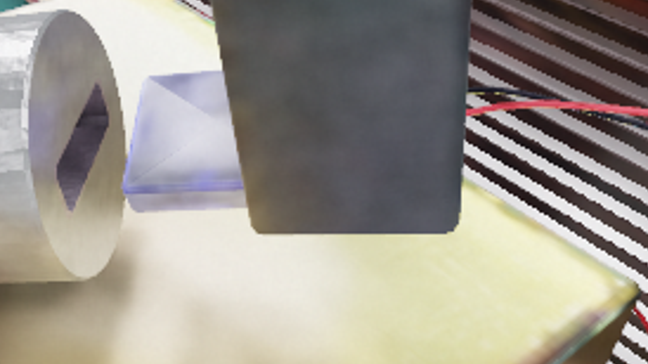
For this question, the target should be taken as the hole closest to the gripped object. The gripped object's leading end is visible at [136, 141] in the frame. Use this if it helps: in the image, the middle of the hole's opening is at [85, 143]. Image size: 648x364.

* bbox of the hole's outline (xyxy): [54, 79, 110, 216]
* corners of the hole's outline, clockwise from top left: [97, 79], [110, 121], [70, 216], [54, 171]
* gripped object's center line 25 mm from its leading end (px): [330, 129]
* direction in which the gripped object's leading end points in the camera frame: [-0.96, 0.06, 0.26]
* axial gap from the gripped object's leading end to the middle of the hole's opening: 8.2 mm
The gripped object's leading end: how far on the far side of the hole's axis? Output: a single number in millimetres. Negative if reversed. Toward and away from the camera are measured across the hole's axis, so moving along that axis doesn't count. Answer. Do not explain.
-2.7
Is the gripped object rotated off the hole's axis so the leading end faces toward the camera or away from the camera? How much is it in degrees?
0°
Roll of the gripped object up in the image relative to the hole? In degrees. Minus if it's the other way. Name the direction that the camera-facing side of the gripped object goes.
-16
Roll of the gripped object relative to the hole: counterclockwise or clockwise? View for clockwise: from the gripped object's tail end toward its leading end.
counterclockwise
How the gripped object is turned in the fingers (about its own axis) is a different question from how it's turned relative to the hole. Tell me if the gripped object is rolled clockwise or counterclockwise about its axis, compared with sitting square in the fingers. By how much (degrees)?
counterclockwise, 15°
